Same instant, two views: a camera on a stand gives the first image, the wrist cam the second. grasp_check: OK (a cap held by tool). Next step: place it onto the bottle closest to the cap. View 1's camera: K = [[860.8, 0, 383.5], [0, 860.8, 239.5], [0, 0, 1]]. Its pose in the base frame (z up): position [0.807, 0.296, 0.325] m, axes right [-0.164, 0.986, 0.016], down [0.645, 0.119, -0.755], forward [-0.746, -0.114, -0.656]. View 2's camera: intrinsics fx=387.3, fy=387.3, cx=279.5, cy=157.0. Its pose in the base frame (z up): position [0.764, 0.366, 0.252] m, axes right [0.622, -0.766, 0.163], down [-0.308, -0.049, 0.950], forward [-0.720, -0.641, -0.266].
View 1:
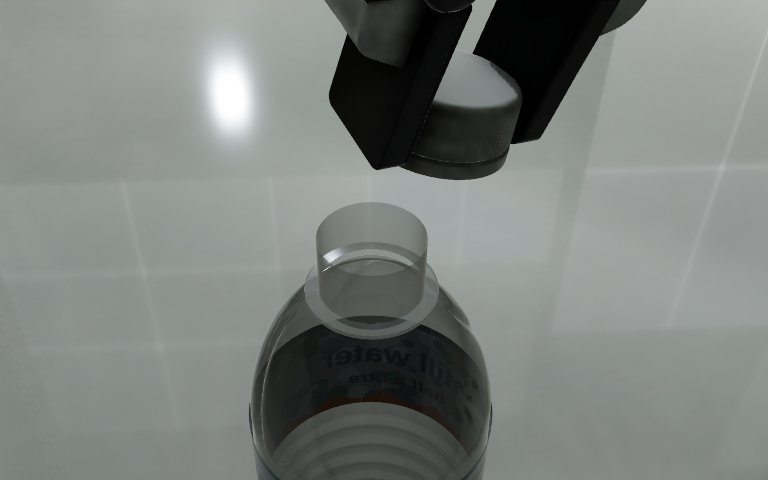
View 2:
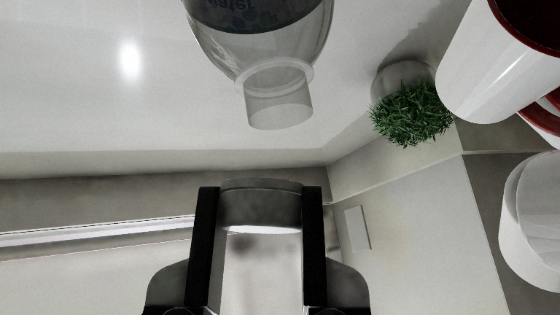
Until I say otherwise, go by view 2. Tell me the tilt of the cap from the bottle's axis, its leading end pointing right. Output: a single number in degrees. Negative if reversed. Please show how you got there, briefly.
Leading end at (263, 186)
10 mm back along its center line: (262, 215)
If it were straight, that would be at (267, 215)
The difference has a component of 5.7 px left
At about 2.93 px/mm, that's 5.7 / 2.93 = 1.9 mm
Its back end leans asin(1.9 / 10) = 11° that way, so its leading end points right
So: 11
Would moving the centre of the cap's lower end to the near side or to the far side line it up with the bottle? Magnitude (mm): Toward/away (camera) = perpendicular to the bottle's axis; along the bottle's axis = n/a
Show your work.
View 2: leading end at (263, 186), bottle at (274, 82)
View 1: leading end at (434, 140), bottle at (371, 284)
Let g be the gap along the axis, d the offset away from view 2's camera, and s the offset to the right in view 2
s ≈ -10.5 mm
In view 2 it looks 34.3 mm out along the axis: 0.9 g + 0.44 d + 0.02 s = 34.3
In view 1 it looks 12.6 mm across the axis (right is positive): -0.52 d - 0.86 s = 12.6
Solving: g = 41.7 mm, d = -6.9 mm
So: 6.9 mm to the far side
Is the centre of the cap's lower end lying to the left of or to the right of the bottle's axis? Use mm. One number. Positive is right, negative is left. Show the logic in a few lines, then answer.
Leading end at (263, 186), bottle at (274, 82)
Gap along the axis ≈ 42.0 mm
Pushed straight on, it lands at (246, 78)
Its miss has a component of 27.1 px left
Scale that way ≈ 2.59 px/mm
Offset = 27.1 / 2.59 = 10.5 mm
So: -10.5
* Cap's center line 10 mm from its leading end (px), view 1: (445, 96)
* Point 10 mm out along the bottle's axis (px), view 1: (371, 253)
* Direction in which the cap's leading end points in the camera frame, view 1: [-0.18, 0.80, 0.57]
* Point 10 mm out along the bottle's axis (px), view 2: (278, 106)
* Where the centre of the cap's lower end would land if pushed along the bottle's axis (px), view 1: (424, 287)
